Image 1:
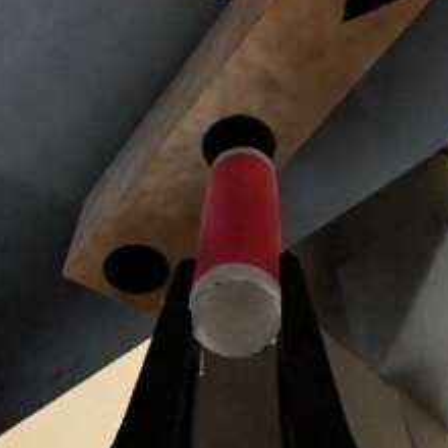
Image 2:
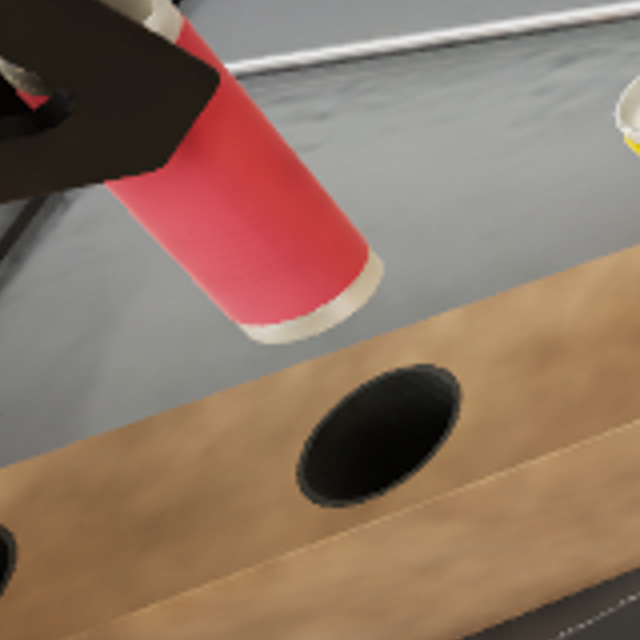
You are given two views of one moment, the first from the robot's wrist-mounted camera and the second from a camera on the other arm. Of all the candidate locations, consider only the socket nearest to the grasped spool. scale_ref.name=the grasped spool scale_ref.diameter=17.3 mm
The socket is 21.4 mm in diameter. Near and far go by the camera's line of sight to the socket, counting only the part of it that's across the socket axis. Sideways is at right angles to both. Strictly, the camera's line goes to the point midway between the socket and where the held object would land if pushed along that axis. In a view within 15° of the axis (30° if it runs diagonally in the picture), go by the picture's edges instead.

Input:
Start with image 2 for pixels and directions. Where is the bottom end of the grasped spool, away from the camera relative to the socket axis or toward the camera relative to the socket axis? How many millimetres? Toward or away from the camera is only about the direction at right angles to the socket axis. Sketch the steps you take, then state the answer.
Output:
Image 2: leading end at [316, 297], socket at [380, 433]
Image 1: leading end at [242, 176], socket at [238, 147]
Let g be the gap along the axis, d the offset away from image 2's camera, and s the offset downward in image 2
s ≈ -10.4 mm
In image 2 it looks 20.7 mm out along the axis: 0.71 g + 0.7 d + 0.01 s = 20.7
In image 1 it looks 0.6 mm across the axis (right is positive): -1.0 d + 0.05 s = 0.6
Solving: g = 30.4 mm, d = -1.1 mm
So: 1.1 mm toward
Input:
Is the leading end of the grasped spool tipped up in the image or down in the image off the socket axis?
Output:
down
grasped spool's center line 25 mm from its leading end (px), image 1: [240, 224]
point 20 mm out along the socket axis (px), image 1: [241, 185]
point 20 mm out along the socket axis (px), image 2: [293, 383]
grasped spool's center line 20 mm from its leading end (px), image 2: [242, 213]
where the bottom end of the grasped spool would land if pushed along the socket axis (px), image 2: [443, 379]
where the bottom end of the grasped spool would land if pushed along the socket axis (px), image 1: [239, 118]
